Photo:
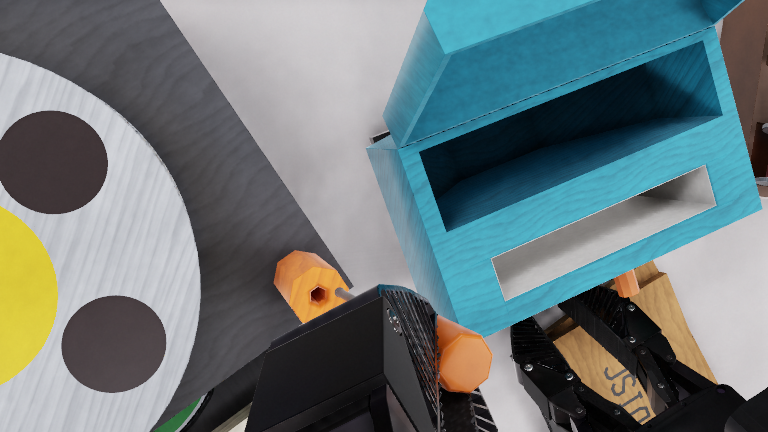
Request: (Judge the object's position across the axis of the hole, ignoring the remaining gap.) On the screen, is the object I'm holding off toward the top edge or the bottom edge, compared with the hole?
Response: top

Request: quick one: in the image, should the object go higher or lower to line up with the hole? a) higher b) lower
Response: b

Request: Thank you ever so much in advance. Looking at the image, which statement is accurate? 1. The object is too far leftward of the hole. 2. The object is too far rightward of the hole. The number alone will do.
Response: 2

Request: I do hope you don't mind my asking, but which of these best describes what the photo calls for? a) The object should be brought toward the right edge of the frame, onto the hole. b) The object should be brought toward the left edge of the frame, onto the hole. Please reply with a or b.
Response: b

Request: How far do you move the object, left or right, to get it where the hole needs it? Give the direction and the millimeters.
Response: 2.2 mm left

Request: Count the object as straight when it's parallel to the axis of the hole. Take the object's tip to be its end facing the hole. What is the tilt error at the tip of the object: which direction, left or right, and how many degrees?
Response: Left, 5.5°
